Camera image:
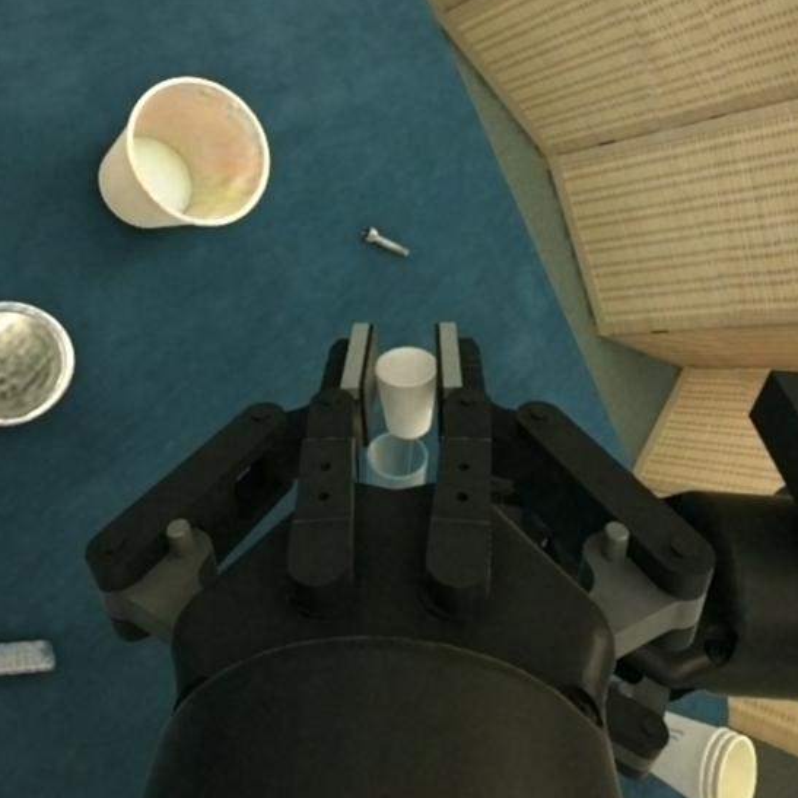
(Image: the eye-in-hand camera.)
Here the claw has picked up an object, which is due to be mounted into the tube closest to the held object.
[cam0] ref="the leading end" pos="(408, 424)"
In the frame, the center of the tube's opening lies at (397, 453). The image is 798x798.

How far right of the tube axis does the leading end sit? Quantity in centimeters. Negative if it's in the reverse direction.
0.3
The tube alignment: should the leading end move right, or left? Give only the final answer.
Left
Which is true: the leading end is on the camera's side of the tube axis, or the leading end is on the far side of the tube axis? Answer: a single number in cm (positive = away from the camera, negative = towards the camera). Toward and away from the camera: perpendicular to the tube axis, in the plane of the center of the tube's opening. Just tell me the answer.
0.9
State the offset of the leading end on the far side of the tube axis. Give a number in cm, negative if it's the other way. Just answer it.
0.9
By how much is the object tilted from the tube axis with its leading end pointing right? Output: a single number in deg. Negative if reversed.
5.3
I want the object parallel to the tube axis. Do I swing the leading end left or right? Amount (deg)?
5.3° left
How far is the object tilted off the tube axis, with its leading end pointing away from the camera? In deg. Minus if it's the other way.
-2.4
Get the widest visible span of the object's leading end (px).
44
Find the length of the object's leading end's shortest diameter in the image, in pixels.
31
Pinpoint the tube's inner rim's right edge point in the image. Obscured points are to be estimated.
(424, 456)
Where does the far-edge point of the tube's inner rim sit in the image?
(399, 433)
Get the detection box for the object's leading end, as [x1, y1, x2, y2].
[386, 409, 430, 440]
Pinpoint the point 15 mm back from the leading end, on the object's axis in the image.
(407, 391)
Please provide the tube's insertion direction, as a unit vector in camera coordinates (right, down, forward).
[-0.05, 0.81, 0.58]
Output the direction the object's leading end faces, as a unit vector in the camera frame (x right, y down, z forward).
[0.04, 0.84, 0.54]
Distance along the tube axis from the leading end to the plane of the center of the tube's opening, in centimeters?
0.6 cm
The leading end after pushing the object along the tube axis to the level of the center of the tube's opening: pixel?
(407, 435)
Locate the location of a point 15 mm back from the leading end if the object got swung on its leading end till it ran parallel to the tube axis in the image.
(411, 393)
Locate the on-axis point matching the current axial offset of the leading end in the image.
(398, 442)
